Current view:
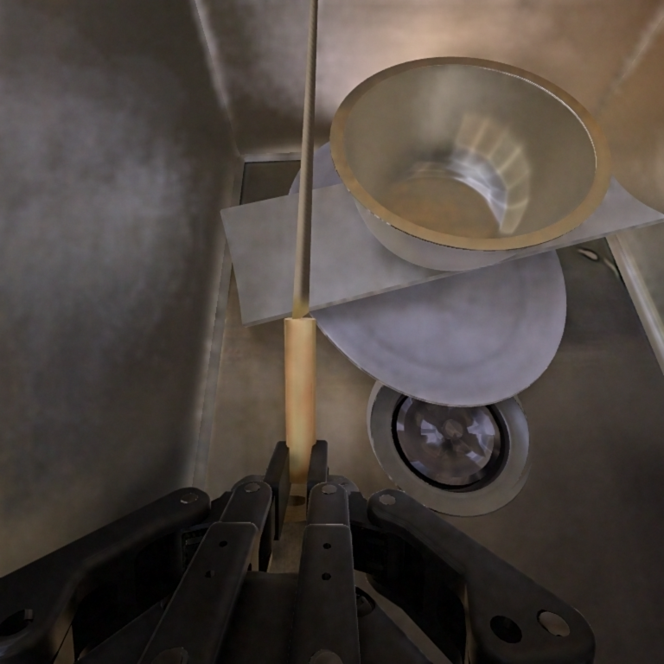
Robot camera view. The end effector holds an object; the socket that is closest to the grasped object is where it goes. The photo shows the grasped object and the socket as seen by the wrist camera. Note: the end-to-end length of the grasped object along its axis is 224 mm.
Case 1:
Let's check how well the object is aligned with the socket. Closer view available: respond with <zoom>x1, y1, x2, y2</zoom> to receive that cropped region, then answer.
<zoom>200, 370, 400, 570</zoom>
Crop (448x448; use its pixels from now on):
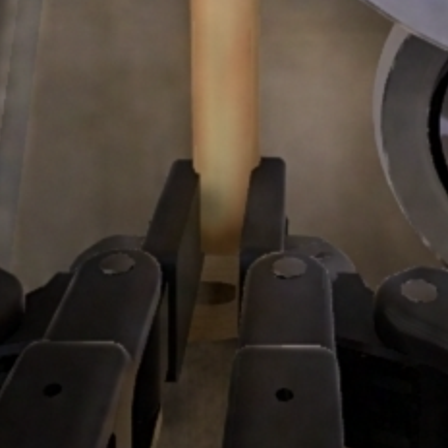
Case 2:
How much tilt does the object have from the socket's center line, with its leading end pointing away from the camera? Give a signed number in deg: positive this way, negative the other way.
14
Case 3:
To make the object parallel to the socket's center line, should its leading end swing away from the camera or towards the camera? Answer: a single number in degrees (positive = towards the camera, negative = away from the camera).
14
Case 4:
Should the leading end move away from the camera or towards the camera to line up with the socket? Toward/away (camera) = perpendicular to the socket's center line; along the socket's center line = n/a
Away
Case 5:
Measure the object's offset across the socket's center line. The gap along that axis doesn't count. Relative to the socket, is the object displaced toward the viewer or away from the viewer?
Toward the viewer
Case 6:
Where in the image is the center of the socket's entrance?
(200, 292)
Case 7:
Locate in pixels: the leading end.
(227, 240)
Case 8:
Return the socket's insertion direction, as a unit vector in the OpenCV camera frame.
[0.00, 1.00, -0.09]
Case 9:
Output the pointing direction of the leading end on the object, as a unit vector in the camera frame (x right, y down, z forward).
[-0.03, 0.99, 0.15]
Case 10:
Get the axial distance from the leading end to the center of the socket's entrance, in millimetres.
11 mm
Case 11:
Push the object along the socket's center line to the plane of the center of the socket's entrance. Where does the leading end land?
(226, 297)
